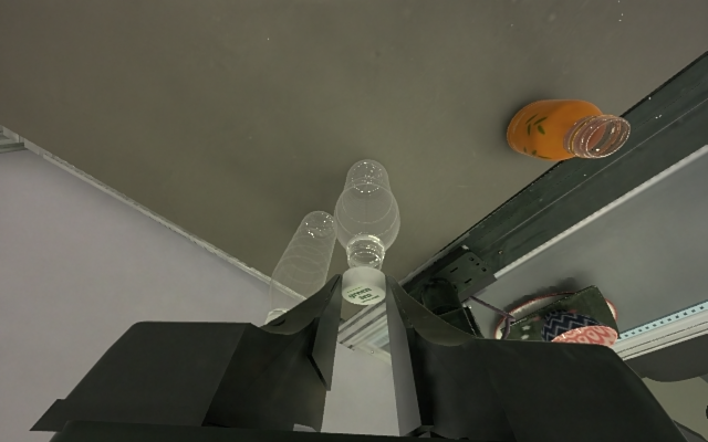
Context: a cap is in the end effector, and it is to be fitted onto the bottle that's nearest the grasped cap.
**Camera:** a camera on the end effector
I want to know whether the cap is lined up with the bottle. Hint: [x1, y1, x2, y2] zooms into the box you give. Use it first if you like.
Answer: [320, 230, 440, 350]
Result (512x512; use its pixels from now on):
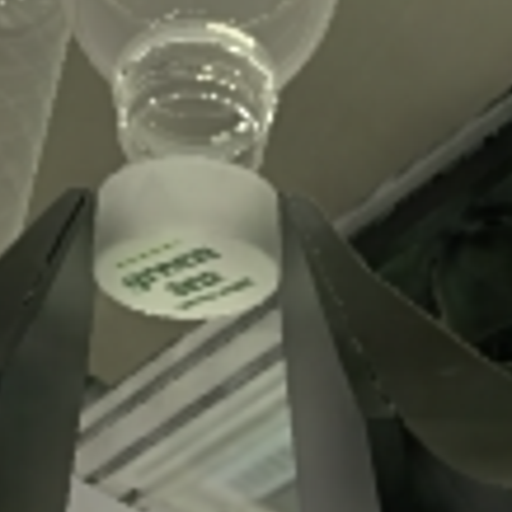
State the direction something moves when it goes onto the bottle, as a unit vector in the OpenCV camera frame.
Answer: [0.06, -0.49, 0.87]
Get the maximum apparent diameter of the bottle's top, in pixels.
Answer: 139
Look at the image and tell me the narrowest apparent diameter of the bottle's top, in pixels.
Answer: 107
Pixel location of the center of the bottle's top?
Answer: (193, 147)
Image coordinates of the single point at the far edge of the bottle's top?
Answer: (191, 200)
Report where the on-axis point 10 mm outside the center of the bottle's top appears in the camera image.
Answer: (192, 187)
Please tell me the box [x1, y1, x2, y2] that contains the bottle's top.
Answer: [124, 92, 263, 199]
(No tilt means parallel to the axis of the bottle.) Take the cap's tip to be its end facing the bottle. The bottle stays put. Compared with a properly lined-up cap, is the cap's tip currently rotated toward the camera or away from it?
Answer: The tip is rotated 15° toward the camera.
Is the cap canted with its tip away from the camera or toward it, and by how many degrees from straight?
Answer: Tip toward the camera, 15°
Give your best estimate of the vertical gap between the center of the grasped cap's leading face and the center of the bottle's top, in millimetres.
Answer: 12
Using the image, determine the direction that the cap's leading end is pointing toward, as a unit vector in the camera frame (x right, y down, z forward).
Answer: [0.05, -0.69, 0.72]
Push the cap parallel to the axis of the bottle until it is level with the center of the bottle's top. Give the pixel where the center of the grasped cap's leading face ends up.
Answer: (188, 157)
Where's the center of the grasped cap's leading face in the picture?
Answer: (187, 207)
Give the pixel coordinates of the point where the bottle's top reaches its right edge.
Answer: (264, 150)
